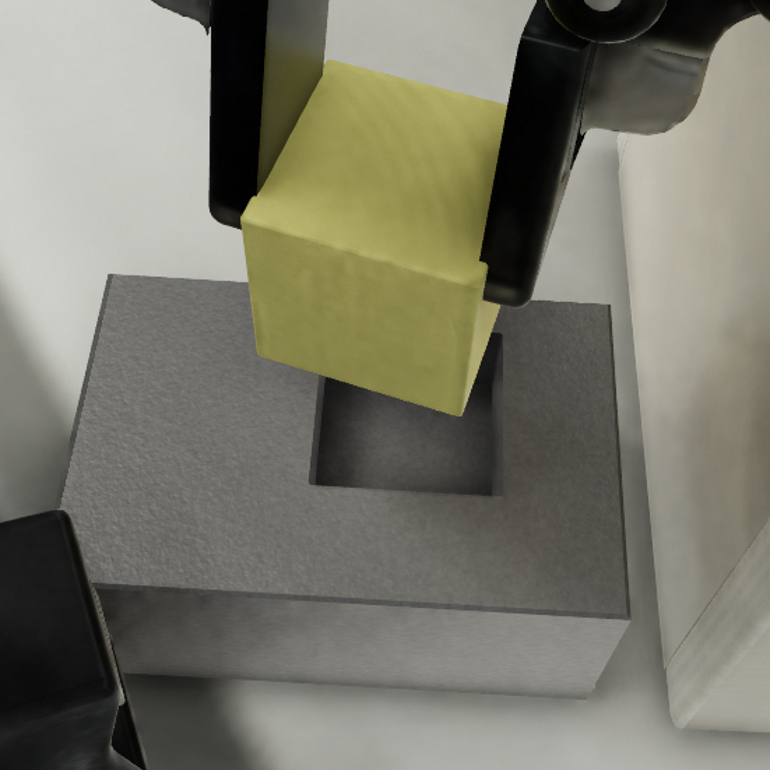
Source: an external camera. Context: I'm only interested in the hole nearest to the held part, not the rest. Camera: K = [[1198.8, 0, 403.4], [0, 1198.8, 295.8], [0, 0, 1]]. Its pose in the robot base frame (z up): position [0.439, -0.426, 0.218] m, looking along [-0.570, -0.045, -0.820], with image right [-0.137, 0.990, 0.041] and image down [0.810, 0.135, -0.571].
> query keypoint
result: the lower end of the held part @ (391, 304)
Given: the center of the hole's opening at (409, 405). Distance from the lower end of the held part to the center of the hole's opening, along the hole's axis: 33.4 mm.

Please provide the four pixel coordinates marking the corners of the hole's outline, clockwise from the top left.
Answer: (324, 322), (503, 333), (503, 496), (307, 485)

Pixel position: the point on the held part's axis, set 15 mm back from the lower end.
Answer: (395, 238)

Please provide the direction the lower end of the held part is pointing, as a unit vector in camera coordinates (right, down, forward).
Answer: [-0.04, 0.59, 0.81]

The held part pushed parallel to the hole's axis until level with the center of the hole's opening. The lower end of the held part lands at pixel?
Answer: (385, 417)

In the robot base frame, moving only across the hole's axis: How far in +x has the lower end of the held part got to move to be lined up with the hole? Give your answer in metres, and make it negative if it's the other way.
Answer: -0.0029

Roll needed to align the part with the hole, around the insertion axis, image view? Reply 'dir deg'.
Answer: ccw 16

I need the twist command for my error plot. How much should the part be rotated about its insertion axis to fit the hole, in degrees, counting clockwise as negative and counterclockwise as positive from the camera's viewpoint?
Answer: 16°

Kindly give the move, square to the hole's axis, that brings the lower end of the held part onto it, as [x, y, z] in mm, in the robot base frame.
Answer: [-2.9, 3.7, 0.0]

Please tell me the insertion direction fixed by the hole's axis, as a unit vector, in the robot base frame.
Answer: [0.00, 0.00, -1.00]

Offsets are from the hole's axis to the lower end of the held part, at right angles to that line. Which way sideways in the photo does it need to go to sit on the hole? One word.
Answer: right

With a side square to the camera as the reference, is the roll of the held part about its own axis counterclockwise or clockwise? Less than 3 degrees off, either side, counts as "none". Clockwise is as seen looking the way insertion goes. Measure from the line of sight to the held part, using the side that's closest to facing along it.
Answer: clockwise

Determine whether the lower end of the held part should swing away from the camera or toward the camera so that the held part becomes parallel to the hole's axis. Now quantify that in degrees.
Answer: 1 degree away

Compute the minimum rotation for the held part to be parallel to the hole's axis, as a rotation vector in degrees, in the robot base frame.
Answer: [0, 1, 0]

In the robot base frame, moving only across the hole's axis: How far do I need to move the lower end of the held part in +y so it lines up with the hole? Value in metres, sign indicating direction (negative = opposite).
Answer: 0.0037

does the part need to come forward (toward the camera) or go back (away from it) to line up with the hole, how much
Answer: back, 2.6 mm

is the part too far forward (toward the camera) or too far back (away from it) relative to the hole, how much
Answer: too far forward, 2.6 mm
